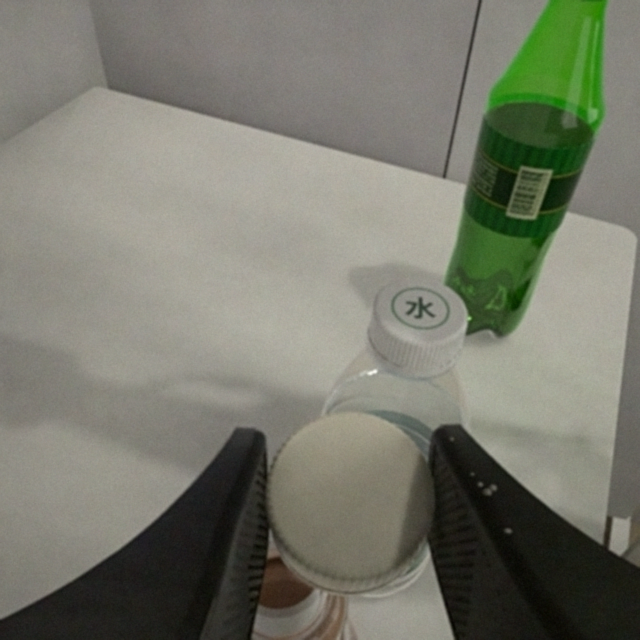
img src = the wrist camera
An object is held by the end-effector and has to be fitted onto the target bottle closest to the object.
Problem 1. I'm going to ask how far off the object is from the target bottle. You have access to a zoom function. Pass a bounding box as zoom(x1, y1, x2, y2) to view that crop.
zoom(160, 250, 550, 640)
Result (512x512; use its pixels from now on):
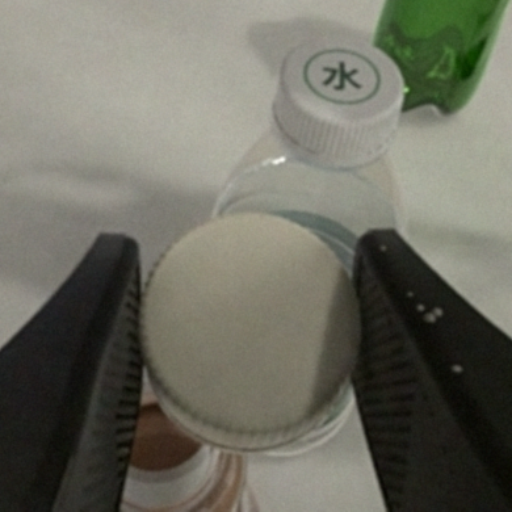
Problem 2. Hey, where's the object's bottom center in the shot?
(246, 343)
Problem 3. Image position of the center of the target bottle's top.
(156, 412)
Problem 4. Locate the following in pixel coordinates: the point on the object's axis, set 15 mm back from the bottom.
(249, 314)
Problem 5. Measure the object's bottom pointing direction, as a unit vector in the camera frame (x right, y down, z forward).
[0.01, 0.54, 0.84]
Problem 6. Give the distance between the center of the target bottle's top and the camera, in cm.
16.4 cm
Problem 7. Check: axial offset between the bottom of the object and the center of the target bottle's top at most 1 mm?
no
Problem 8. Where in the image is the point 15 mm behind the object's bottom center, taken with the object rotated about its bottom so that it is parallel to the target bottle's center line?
(253, 293)
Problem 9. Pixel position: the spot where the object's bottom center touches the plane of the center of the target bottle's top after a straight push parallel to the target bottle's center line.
(233, 433)
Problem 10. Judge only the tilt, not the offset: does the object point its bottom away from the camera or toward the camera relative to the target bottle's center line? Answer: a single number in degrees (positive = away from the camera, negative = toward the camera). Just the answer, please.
12
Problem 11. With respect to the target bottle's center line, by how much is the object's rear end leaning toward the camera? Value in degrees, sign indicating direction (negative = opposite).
12
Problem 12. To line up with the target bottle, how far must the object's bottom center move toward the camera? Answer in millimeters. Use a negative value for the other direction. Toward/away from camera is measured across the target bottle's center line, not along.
-3.0
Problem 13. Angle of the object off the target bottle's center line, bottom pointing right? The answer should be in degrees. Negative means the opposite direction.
2
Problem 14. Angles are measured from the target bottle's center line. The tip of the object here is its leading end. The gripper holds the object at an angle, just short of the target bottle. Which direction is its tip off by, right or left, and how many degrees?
Right, 2 degrees
